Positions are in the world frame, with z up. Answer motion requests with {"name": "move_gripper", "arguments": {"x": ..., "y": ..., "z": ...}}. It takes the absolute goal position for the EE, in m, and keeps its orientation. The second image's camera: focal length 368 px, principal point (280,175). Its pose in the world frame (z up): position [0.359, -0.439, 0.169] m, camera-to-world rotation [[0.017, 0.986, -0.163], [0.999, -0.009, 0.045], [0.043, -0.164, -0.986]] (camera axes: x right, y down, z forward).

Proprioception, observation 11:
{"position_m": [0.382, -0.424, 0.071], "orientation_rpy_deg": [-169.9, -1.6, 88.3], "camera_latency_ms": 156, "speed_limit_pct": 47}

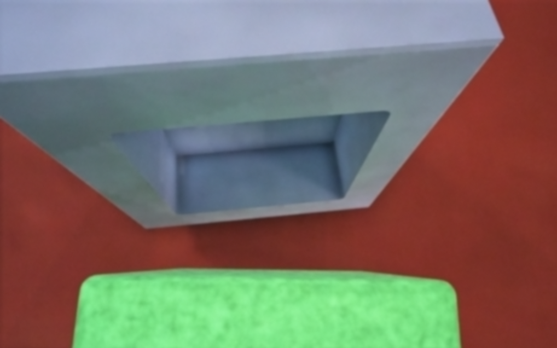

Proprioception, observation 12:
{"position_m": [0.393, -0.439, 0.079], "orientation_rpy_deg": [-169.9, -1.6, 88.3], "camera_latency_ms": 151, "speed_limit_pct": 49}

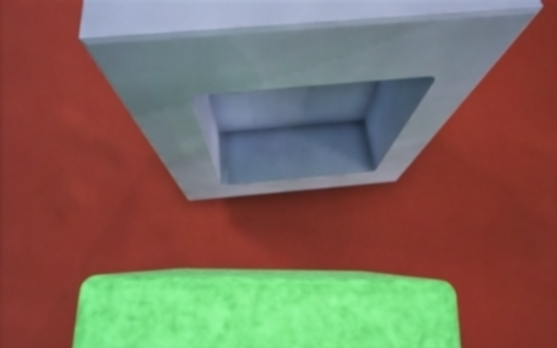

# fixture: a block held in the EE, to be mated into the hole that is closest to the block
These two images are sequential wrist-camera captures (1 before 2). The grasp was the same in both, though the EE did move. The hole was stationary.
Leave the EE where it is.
{"name": "move_gripper", "arguments": {"x": 0.393, "y": -0.439, "z": 0.079}}
